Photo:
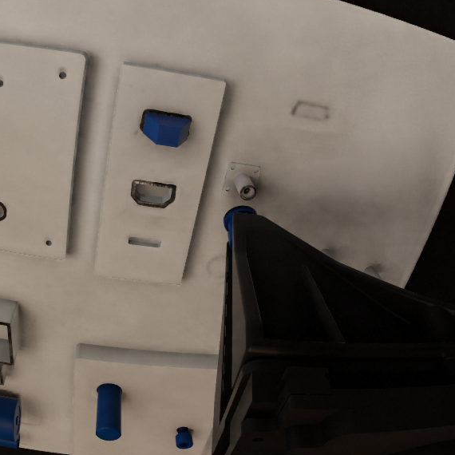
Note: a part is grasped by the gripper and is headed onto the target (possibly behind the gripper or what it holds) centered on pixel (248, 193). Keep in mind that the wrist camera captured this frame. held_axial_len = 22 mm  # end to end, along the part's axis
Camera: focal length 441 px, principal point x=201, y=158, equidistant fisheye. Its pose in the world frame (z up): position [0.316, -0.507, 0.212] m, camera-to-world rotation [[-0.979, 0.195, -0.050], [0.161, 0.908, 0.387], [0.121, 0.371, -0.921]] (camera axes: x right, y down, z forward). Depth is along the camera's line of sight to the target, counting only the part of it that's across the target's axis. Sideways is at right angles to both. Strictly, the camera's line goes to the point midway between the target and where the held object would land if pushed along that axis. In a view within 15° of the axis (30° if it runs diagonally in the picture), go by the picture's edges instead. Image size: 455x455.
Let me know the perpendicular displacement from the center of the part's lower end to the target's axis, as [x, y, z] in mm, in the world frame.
[-10.0, 7.8, 0.0]
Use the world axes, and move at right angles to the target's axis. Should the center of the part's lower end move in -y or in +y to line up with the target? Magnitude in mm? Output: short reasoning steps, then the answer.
Move right ≈ 7.8 mm, along [-0.97, -0.24, 0.00]
Move away from the camera ≈ 10.0 mm, along [-0.24, 0.97, 0.00]
y: 7.8 × -0.24 + 10.0 × 0.97 = 7.8 mm
Answer: +y, 7.8 mm
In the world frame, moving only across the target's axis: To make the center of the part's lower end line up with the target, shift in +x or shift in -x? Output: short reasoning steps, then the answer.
Move right ≈ 7.8 mm, along [-0.97, -0.24, 0.00]
Move away from the camera ≈ 10.0 mm, along [-0.24, 0.97, 0.00]
x: 7.8 × -0.97 + 10.0 × -0.24 = -10.0 mm
Answer: -x
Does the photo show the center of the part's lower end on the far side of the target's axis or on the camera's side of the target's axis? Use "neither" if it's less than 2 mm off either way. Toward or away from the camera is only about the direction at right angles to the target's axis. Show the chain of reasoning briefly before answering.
Leading end at x=240, y=218, target at x=248, y=193
Gap along the axis ≈ 34.2 mm
Pushed straight on, it lands at x=226, y=183
Its miss has a component of 18.2 px towards the camera
Scale that way ≈ 1.81 px/mm
Offset = 18.2 / 1.81 = 10.1 mm
Answer: camera's side
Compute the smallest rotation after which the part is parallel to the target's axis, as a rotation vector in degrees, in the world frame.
[10, -3, 0]
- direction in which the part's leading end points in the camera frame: [-0.09, -0.54, 0.84]
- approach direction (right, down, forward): [-0.12, -0.37, 0.92]
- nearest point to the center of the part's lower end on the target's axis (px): x=265, y=228
